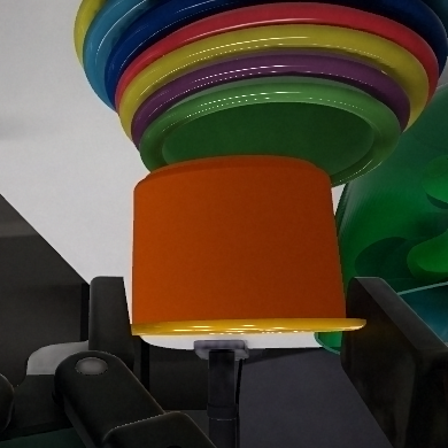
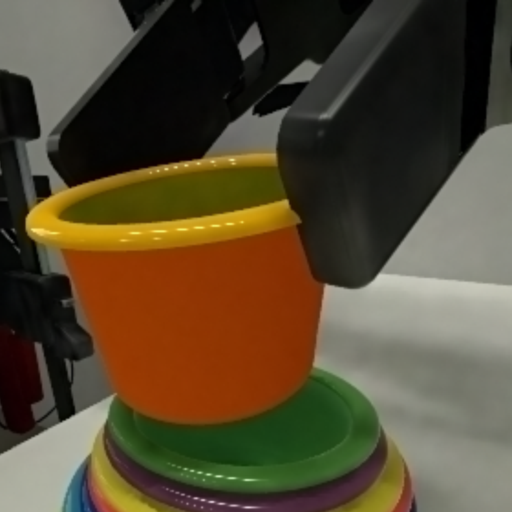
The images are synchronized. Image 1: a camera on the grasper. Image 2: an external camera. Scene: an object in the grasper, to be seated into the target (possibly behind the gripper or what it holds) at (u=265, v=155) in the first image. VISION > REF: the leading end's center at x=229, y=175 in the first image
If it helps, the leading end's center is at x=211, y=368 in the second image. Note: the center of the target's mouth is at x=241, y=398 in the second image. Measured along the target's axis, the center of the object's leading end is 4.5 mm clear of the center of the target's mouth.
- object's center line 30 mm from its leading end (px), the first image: x=235, y=313
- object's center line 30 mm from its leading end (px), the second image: x=193, y=211
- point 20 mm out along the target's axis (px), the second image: x=246, y=299
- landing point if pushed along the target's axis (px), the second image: x=211, y=388
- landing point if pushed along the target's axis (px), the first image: x=228, y=157
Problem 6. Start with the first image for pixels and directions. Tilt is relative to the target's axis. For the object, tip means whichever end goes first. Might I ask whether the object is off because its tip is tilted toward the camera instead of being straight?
Yes
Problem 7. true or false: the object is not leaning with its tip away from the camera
true
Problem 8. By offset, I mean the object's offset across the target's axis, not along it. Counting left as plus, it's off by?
8.0 mm
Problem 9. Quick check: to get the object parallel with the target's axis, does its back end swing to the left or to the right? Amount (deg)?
left, 1°
